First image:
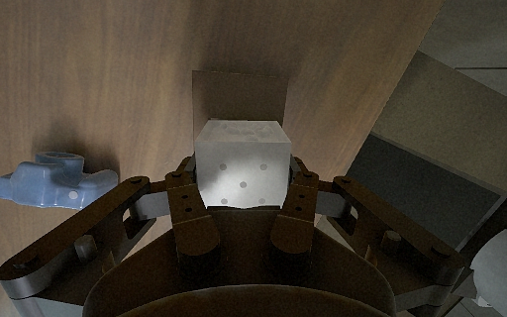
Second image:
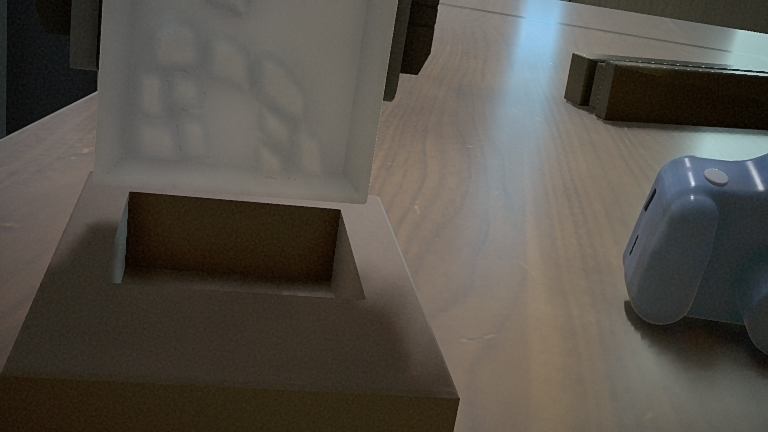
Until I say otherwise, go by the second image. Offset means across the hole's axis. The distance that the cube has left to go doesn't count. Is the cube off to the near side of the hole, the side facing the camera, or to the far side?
near

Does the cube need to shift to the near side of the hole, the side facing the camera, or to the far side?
far

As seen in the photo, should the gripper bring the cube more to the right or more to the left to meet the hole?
It should bring it more to the right.
